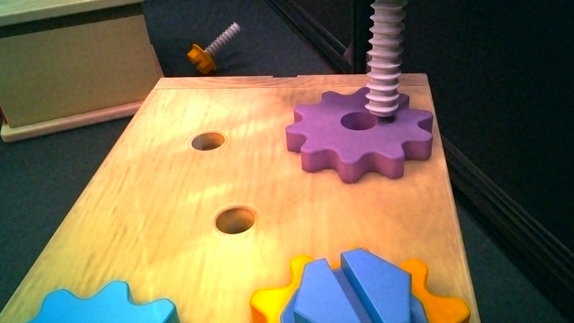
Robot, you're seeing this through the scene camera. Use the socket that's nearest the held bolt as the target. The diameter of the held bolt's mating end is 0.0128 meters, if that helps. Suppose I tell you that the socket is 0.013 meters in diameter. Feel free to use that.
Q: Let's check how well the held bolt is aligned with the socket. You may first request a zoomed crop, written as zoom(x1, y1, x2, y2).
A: zoom(270, 0, 460, 190)
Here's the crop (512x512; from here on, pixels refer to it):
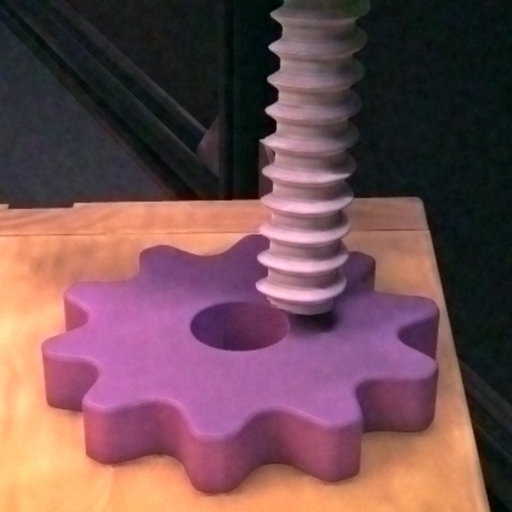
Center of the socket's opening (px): [239, 324]
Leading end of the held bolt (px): [296, 299]
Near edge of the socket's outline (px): [238, 350]
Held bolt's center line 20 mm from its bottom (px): [306, 156]
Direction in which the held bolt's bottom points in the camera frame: [0.02, 0.88, 0.48]
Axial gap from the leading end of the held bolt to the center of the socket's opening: 2.9 mm
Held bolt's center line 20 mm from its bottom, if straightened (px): [299, 162]
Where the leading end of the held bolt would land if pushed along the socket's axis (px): [295, 318]
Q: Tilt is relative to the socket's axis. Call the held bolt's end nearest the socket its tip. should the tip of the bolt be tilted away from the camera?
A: yes
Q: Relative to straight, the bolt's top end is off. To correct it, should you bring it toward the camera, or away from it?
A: toward
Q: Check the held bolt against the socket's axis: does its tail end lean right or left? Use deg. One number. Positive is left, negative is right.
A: -2
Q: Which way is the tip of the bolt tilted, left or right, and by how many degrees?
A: Left, 2 degrees
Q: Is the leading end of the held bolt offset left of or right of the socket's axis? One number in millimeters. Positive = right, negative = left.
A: 7.5
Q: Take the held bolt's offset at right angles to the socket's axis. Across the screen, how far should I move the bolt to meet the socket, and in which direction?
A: 7.5 mm to the left
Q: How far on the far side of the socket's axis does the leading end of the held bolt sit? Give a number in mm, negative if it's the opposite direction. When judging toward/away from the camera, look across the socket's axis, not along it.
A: 1.7
